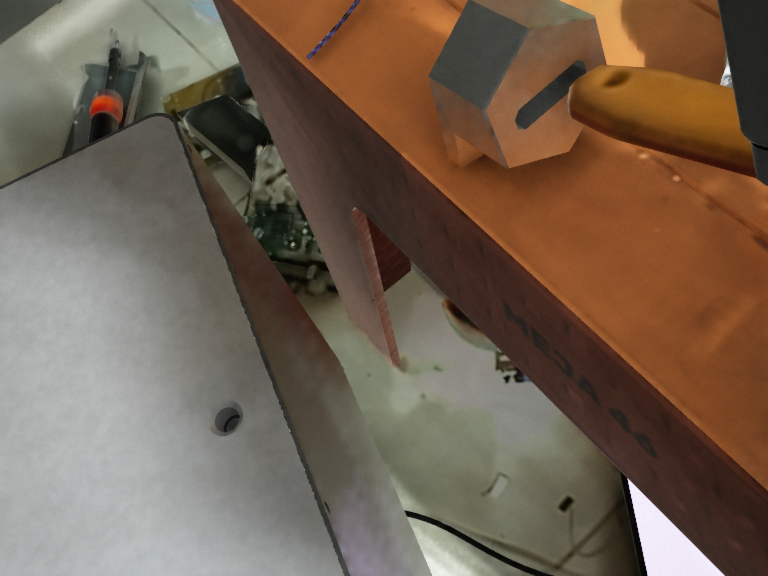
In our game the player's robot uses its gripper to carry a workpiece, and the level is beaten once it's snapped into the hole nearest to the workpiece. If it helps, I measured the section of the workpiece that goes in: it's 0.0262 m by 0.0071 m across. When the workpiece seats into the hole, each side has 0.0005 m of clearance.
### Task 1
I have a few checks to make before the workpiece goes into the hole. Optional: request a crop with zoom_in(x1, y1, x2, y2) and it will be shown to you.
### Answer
zoom_in(438, 0, 768, 330)
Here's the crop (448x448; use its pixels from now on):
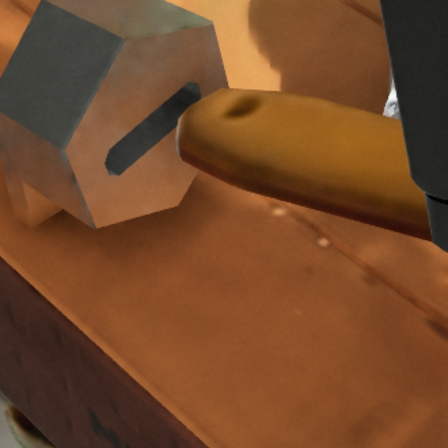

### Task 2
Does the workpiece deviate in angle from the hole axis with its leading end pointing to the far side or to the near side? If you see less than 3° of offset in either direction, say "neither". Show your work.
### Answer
If it were straight, the workpiece would be seen about 51° from end-on
It's seen about 55° from end-on
Its back end leans 55 - 51 = 4° to the far side, so its leading end points to the near side
Answer: Near side

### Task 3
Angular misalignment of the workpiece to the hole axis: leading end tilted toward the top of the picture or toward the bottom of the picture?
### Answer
Down

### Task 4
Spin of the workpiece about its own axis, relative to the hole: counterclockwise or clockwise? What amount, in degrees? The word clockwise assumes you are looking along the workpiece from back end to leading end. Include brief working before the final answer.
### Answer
Across its leading end, its midline runs from [188, 100] to [191, 125]
Matched to the hole, that would run from [186, 102] to [193, 124]
So it's rolled about 10° clockwise
Answer: Clockwise, 10°

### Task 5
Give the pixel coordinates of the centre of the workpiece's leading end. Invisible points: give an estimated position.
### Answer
[189, 113]

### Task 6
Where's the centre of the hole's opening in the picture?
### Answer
[153, 129]

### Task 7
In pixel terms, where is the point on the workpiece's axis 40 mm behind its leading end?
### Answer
[361, 168]

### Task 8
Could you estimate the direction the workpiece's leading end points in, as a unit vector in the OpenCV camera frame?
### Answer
[-0.64, -0.41, 0.65]

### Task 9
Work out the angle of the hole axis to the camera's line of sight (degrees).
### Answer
50°

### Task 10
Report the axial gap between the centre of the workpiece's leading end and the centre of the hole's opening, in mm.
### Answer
6.6 mm

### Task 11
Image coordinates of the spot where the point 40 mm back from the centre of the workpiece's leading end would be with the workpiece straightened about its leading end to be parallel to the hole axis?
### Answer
[339, 190]
